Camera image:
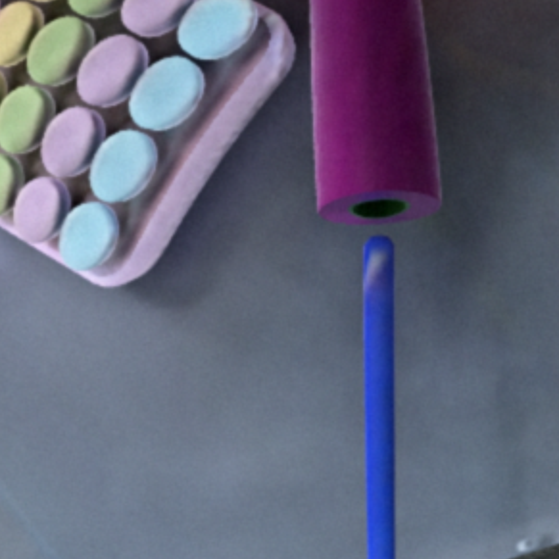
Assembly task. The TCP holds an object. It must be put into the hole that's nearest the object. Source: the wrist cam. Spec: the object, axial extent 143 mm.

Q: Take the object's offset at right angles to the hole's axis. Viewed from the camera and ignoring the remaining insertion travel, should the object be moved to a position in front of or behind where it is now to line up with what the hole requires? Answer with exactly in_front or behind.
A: in_front
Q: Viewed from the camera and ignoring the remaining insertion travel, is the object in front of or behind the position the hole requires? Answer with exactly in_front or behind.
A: behind
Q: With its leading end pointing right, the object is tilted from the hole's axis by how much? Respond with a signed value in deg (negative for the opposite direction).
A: 4
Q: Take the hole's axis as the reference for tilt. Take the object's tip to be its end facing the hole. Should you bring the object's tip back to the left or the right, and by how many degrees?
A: The left, 4°
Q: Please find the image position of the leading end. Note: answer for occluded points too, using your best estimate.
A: (379, 236)
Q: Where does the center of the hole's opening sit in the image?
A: (379, 209)
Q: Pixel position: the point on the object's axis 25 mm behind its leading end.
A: (379, 364)
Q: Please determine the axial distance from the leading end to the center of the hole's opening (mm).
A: 2.6
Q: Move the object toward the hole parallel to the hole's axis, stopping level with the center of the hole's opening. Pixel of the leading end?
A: (378, 223)
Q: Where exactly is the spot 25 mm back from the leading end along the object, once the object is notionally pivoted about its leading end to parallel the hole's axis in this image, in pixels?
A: (387, 363)
